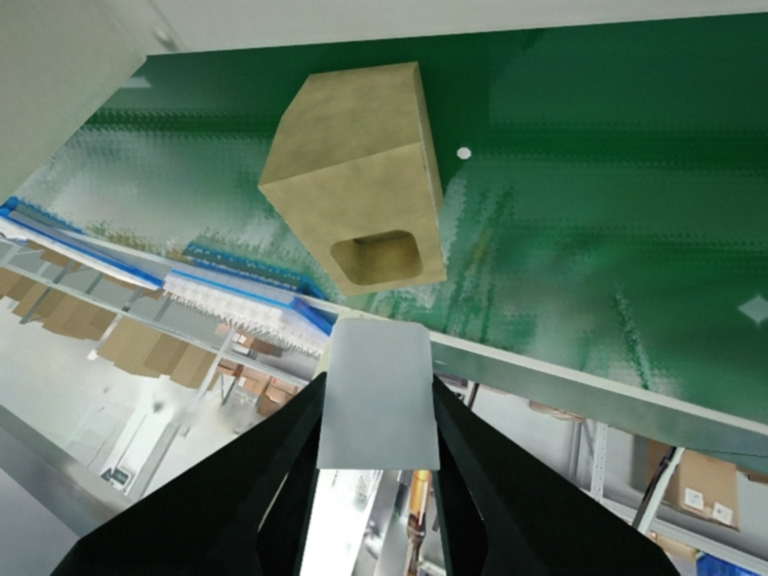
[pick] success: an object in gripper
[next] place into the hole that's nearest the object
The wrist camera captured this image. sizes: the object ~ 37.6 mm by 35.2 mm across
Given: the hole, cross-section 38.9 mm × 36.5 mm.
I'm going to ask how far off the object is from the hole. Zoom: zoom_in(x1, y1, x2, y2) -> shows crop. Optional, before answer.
zoom_in(200, 160, 540, 500)
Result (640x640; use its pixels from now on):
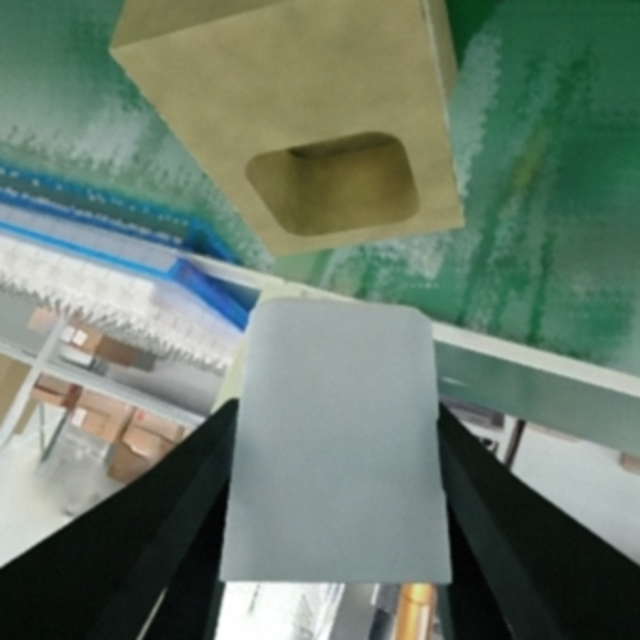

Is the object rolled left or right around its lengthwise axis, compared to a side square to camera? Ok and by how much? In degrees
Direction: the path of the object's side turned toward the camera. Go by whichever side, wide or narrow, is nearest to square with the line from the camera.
right, 7.4°

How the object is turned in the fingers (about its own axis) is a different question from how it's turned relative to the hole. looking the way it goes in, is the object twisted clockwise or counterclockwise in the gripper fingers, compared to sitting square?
clockwise

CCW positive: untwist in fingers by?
+7.8°

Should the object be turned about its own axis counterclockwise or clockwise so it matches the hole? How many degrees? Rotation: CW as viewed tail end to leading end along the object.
counterclockwise, 25.0°

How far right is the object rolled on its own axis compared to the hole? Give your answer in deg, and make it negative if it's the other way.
25.0

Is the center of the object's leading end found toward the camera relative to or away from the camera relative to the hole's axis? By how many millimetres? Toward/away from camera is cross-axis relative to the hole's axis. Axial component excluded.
away, 5.0 mm

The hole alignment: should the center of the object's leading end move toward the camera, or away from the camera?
toward

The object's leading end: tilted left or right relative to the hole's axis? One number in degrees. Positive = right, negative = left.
1.1

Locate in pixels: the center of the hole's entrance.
(336,190)

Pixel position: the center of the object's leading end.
(335,330)

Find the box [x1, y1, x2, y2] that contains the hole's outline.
[246, 132, 420, 235]

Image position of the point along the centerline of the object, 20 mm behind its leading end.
(333,422)

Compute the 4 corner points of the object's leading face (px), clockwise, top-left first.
(253,290), (437,304), (397,360), (252,351)

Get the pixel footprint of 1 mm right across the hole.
4.0

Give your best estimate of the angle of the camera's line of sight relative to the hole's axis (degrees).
52.4°

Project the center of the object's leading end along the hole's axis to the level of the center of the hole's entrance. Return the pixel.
(335,202)

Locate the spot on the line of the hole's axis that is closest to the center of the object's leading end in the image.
(336,321)
